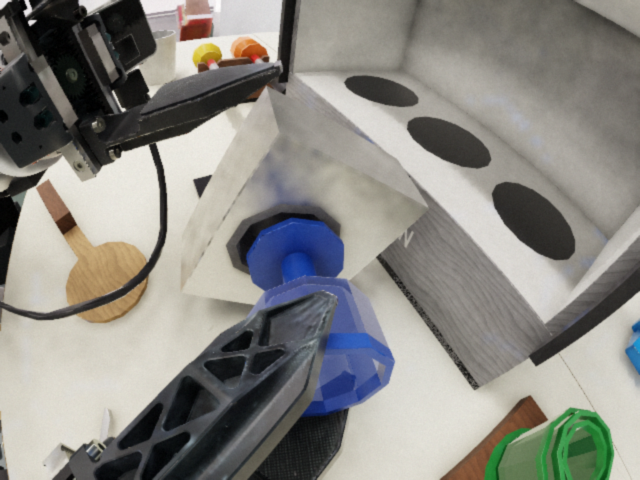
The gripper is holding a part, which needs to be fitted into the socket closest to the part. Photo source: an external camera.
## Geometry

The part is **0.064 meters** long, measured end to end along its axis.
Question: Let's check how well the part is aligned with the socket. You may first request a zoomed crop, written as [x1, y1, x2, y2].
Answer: [150, 110, 490, 450]
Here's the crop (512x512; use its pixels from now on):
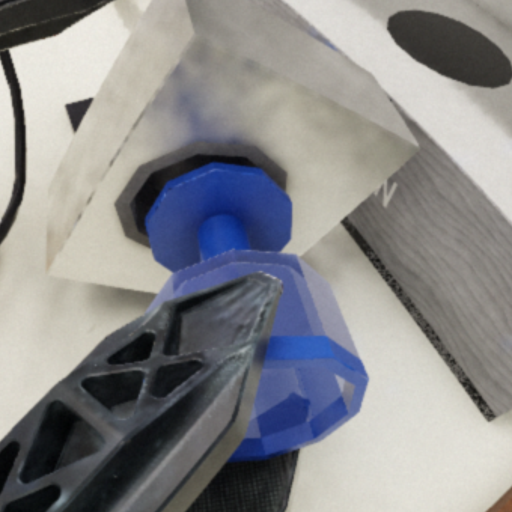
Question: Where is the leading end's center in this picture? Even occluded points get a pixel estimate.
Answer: (219, 224)
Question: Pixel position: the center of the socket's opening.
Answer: (203, 205)
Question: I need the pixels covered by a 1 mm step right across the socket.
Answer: 3.3
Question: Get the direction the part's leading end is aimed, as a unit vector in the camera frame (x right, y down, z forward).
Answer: [-0.19, -0.58, 0.79]
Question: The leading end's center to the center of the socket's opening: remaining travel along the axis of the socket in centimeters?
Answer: 0.78 cm
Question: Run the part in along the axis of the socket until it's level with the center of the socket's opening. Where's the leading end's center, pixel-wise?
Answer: (214, 204)
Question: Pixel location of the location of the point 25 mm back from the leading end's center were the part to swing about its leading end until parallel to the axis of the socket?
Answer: (238, 298)
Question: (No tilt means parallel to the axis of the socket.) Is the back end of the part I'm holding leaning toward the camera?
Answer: Yes.
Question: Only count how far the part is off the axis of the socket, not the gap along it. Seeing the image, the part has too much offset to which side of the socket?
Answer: The right
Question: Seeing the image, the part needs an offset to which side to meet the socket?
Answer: The left
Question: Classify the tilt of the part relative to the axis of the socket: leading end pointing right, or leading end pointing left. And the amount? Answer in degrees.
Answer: 1° right
